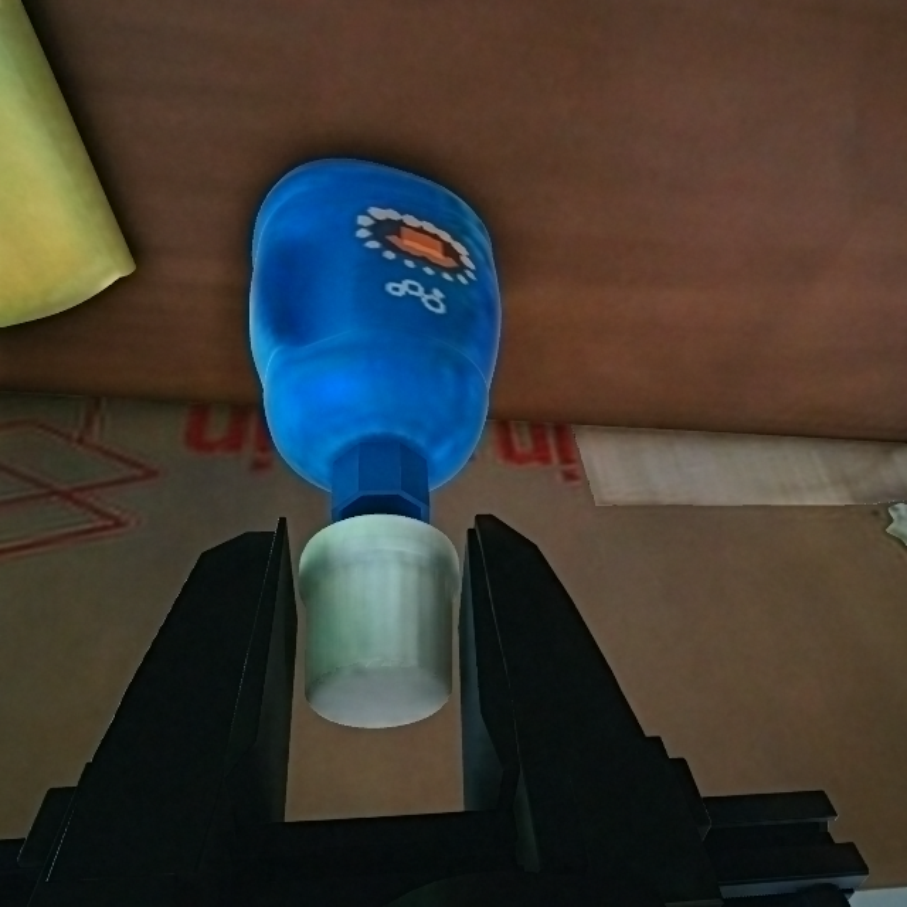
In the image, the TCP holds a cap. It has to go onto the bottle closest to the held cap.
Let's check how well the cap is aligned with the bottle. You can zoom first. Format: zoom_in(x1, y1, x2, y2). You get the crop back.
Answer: zoom_in(180, 290, 740, 850)
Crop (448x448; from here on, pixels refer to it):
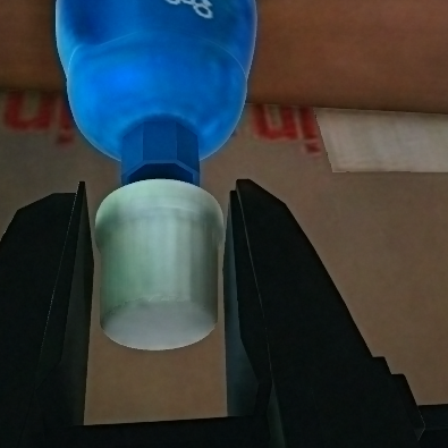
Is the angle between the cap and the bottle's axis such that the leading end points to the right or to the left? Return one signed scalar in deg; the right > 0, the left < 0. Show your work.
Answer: Leading end at (160, 216)
20 mm back along its center line: (159, 307)
If it were straight, that would be at (160, 309)
The difference has a component of 0.6 px to the left
At about 5.57 px/mm, that's 0.6 / 5.57 = 0.1 mm
Its back end leans asin(0.1 / 20) = 0° that way
Answer: 0
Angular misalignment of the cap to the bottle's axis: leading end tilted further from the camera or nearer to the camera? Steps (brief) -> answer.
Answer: Leading end at (160, 216)
20 mm back along its center line: (159, 307)
If it were straight, that would be at (160, 309)
The difference has a component of 2.3 px nearer to the camera
At about 2.39 px/mm, that's 2.3 / 2.39 = 1.0 mm
Its back end leans asin(1.0 / 20) = 3° that way, so its leading end points further from the camera
Answer: Further
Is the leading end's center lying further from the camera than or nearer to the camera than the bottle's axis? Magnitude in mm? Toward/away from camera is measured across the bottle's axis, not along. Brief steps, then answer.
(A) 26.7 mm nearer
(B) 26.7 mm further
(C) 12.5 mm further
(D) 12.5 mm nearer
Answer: Leading end at (160, 216), bottle at (161, 184)
Gap along the axis ≈ 17.8 mm
Pushed straight on, it lands at (160, 151)
Its miss has a component of 32.7 px nearer to the camera
Scale that way ≈ 2.62 px/mm
Offset = 32.7 / 2.62 = 12.5 mm
Answer: D
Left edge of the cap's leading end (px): (96, 217)
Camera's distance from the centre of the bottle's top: 13.0 cm
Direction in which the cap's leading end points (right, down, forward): [-0.08, -0.70, 0.71]
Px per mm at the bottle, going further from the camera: 2.4
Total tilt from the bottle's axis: 3°
